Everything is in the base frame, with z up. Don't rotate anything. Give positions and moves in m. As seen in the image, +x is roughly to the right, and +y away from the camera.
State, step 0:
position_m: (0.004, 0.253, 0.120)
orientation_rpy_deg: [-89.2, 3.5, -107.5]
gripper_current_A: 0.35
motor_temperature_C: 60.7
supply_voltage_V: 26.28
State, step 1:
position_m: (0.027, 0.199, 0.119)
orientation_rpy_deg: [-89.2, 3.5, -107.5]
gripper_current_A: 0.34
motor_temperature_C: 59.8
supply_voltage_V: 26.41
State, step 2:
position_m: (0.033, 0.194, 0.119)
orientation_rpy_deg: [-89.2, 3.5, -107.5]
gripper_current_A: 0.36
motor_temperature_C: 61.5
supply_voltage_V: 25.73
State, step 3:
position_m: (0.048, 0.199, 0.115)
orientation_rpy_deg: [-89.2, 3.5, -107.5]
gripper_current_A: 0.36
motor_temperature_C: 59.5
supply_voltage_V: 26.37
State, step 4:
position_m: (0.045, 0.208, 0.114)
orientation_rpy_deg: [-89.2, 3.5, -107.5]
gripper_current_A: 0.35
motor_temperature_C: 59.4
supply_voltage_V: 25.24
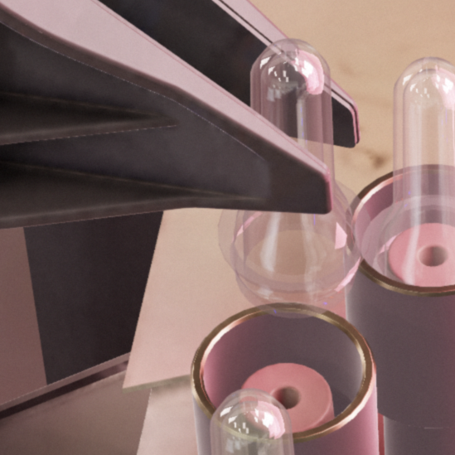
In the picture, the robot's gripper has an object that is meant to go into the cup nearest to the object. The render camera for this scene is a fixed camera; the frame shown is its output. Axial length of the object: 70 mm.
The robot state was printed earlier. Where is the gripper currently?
(0.045, 0.208, 0.114)
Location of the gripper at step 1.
(0.027, 0.199, 0.119)
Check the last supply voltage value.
25.24 V
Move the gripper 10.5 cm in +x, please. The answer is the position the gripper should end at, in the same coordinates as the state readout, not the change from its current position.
(0.150, 0.208, 0.114)
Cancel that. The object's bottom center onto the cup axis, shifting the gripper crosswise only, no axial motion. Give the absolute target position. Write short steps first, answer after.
Now at (0.045, 0.208, 0.114)
Move by (-0.003, -0.011, 0.000)
x: 0.045 - 0.003 = 0.042
y: 0.208 - 0.011 = 0.197
z: 0.114 + 0.000 = 0.114
=> (0.042, 0.197, 0.114)
